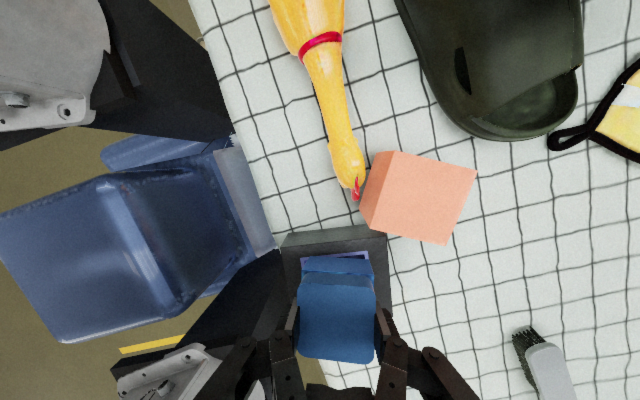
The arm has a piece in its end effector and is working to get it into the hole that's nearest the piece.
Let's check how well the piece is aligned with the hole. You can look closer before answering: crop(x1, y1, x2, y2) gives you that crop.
crop(260, 230, 420, 390)
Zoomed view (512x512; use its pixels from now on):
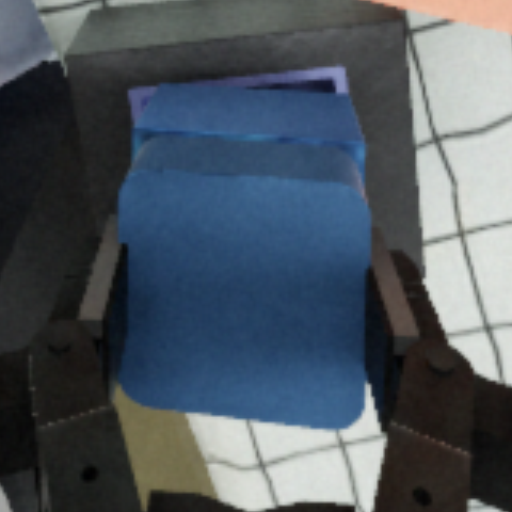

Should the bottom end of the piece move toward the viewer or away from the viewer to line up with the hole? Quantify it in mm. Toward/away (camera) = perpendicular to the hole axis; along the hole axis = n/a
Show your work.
Leading end at [250, 181], hole at [248, 174]
Gap along the axis ≈ 9.6 mm
Pushed straight in, it lands at [249, 163]
Its miss has a component of 11.0 px toward the viewer
Scale that way ≈ 2.65 px/mm
Offset = 11.0 / 2.65 = 4.2 mm
Final answer: away, 4.2 mm

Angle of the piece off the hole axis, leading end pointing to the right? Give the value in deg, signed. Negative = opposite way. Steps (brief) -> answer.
Leading end at [250, 181]
50 mm back along its center line: [241, 277]
If it were straight, that would be at [258, 309]
The difference has a component of 15.1 px to the left
At about 4.08 px/mm, that's 15.1 / 4.08 = 3.7 mm
Its back end leans asin(3.7 / 50) = 4° that way, so its leading end points to the right
Final answer: 4

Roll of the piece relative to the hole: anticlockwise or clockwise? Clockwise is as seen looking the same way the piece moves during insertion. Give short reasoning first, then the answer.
Across its leading end, its midline runs from [157, 174] to [347, 189]
Matched to the hole, that would run from [158, 187] to [347, 175]
So it's rolled about 8° clockwise
Final answer: clockwise

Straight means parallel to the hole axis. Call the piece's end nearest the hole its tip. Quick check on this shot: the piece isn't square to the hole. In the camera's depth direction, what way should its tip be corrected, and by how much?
Toward the camera, 10°

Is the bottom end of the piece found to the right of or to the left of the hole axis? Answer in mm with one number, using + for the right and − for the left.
0.6

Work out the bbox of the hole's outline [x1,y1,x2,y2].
[140, 77, 352, 264]

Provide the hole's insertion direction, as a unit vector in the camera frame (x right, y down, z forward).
[0.05, -0.20, 0.98]

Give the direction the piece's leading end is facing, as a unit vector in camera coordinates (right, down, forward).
[0.14, -0.04, 0.99]
